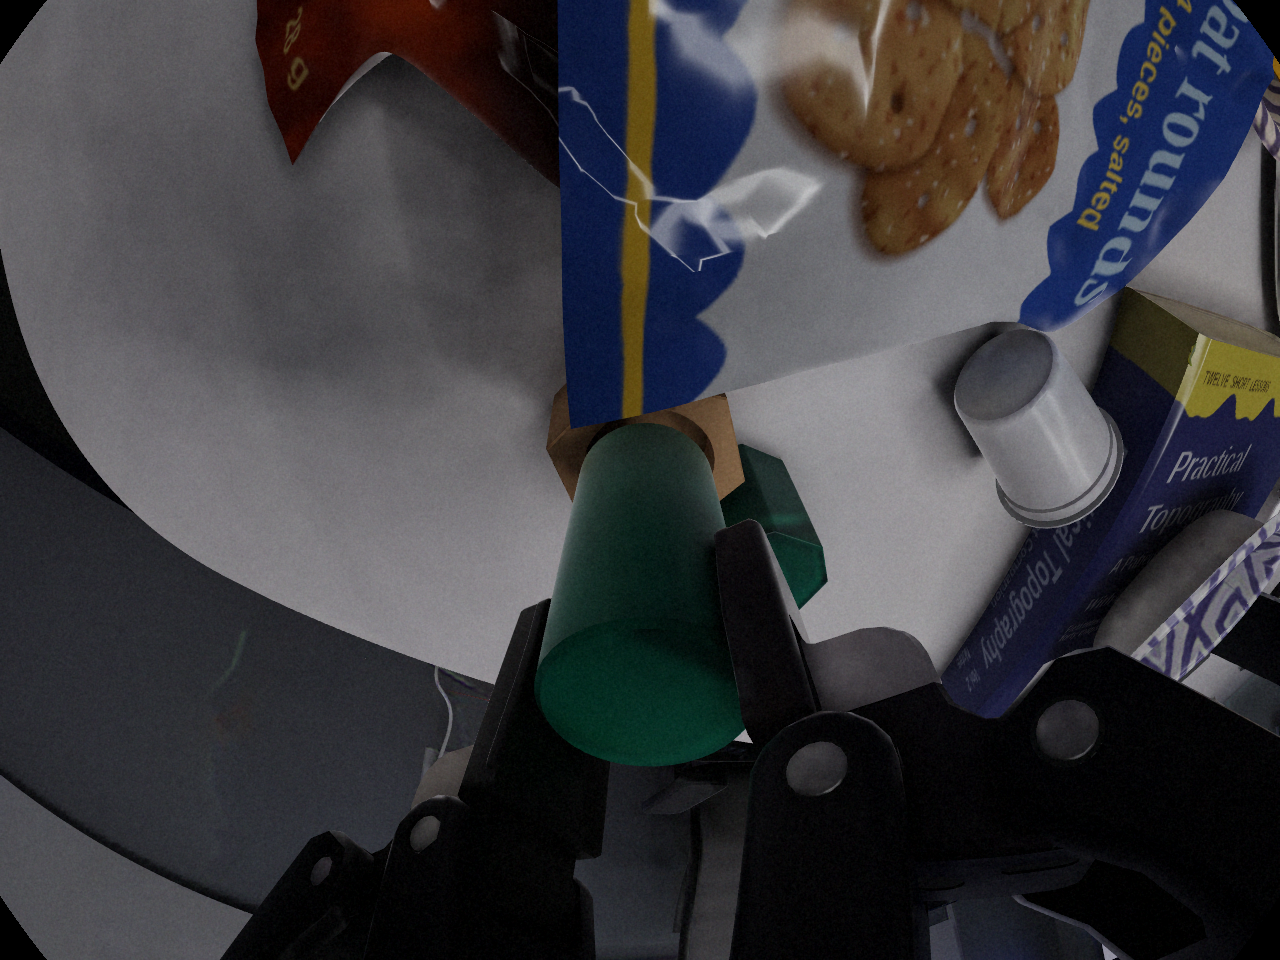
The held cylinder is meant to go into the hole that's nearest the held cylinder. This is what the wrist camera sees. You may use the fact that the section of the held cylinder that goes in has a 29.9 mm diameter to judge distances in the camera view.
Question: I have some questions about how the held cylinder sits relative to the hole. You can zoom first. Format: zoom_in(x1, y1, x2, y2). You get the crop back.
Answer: zoom_in(290, 250, 890, 850)
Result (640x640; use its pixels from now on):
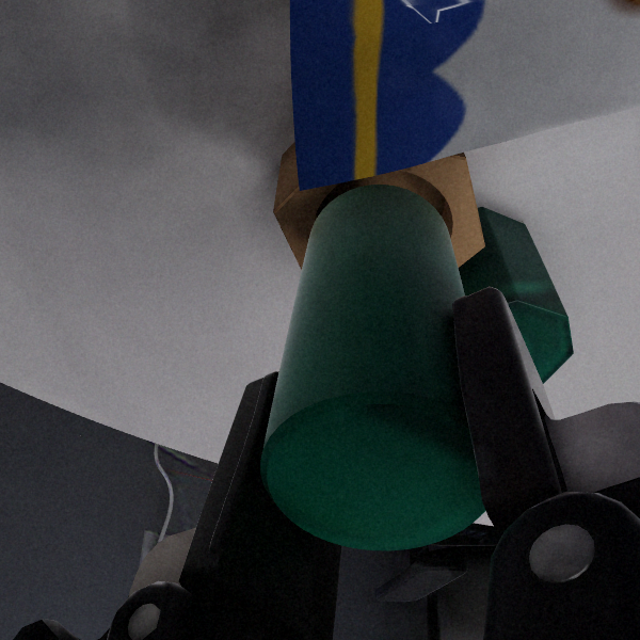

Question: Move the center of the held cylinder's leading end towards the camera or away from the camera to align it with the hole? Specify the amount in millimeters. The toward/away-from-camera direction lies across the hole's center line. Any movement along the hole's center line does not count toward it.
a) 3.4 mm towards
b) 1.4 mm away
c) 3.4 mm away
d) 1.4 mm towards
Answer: c

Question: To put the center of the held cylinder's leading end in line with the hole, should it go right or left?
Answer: right

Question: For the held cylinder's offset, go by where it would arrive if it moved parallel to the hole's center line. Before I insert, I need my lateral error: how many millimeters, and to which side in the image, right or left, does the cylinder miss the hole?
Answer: 1.4 mm, left

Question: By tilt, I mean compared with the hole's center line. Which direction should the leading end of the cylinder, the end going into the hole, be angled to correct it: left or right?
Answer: left

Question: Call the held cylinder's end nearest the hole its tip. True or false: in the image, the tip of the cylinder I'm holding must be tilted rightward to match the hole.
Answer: False

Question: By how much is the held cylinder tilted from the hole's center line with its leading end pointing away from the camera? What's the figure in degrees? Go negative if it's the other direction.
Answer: 12.5

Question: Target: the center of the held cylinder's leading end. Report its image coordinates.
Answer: (379, 250)

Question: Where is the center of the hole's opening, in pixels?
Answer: (383, 231)

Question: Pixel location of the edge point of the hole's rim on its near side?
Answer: (376, 170)

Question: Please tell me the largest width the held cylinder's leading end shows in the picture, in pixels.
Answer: 142

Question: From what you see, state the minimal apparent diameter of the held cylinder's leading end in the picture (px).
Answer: 128

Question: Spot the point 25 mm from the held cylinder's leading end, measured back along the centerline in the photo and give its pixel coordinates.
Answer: (376, 317)

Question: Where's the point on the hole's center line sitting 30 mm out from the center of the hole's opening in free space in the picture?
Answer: (395, 327)

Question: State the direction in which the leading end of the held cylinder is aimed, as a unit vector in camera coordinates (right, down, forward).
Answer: [0.03, -0.44, 0.90]

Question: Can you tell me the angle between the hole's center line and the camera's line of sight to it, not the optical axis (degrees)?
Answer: 36.6

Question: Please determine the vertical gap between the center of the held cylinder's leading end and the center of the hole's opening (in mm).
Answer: 11.3

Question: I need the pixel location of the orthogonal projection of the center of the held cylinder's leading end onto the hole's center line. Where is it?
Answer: (387, 262)

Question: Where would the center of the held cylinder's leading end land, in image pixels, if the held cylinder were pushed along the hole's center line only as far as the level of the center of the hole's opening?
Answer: (376, 219)

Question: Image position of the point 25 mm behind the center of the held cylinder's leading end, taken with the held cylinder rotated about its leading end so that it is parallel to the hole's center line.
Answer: (389, 340)
